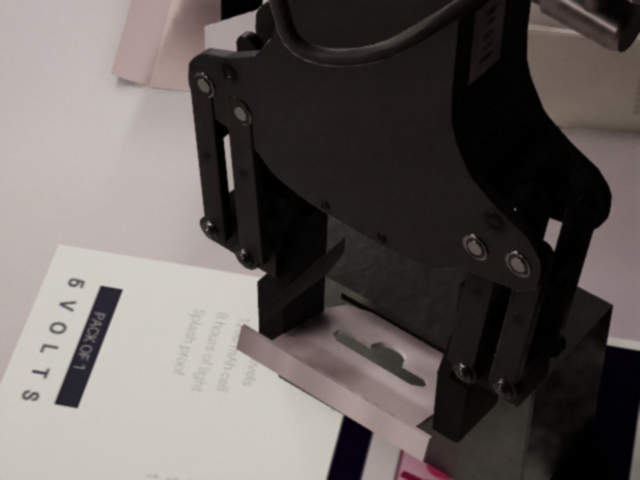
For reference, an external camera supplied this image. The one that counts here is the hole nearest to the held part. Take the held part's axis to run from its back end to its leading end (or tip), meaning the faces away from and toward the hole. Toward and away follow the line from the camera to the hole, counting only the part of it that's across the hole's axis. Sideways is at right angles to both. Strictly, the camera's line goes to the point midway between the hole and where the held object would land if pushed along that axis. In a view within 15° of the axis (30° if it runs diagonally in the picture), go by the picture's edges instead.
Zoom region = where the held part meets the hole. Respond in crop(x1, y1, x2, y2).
crop(280, 190, 570, 480)
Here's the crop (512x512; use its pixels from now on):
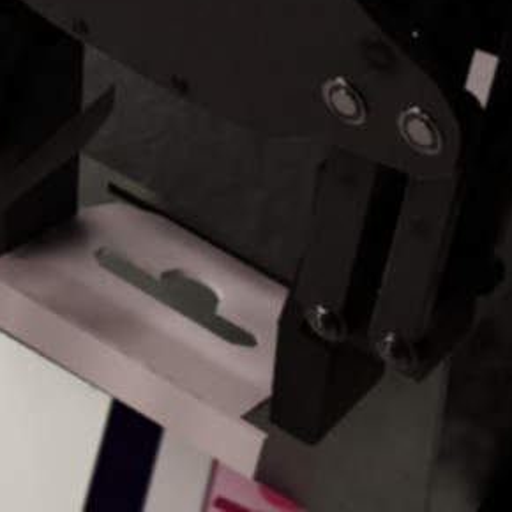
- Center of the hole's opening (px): (232, 255)
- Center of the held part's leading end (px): (234, 262)
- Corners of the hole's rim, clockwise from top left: (108, 181), (361, 321), (360, 331), (108, 191)
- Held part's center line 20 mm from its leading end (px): (148, 318)
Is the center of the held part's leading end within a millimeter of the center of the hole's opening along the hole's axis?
Yes
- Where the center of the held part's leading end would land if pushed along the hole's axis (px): (236, 259)
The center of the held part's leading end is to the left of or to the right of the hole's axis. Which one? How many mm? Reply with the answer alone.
0.8 mm right
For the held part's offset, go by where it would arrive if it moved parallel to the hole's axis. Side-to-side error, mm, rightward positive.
0.8 mm
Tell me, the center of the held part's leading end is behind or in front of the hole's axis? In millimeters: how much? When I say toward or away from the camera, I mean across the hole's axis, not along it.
0.0 mm
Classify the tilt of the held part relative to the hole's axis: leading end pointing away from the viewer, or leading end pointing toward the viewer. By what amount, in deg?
15 degrees away
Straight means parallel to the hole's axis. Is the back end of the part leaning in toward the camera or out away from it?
toward
